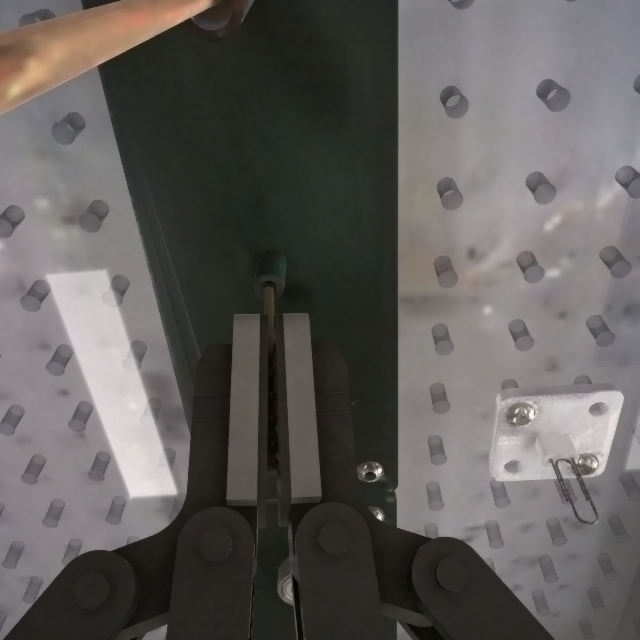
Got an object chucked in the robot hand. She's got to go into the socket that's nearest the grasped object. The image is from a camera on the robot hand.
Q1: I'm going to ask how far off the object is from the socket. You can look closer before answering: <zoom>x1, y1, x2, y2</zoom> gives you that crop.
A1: <zoom>220, 240, 340, 360</zoom>
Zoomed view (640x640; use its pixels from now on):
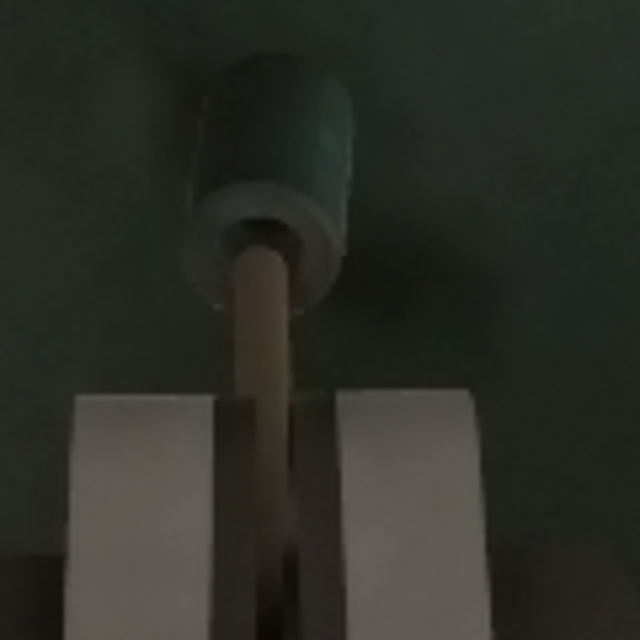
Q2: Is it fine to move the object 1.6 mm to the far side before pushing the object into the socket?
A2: No. Tilt the object's back end 5° left, pivoting on its leading end. Then make that move, and slide it straight in.
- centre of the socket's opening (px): [260, 256]
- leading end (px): [259, 266]
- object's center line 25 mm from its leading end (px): [268, 580]
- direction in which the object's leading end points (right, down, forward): [-0.08, -0.57, 0.82]
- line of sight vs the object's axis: 32°
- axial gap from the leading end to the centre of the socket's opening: 3.5 mm
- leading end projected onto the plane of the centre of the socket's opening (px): [264, 228]
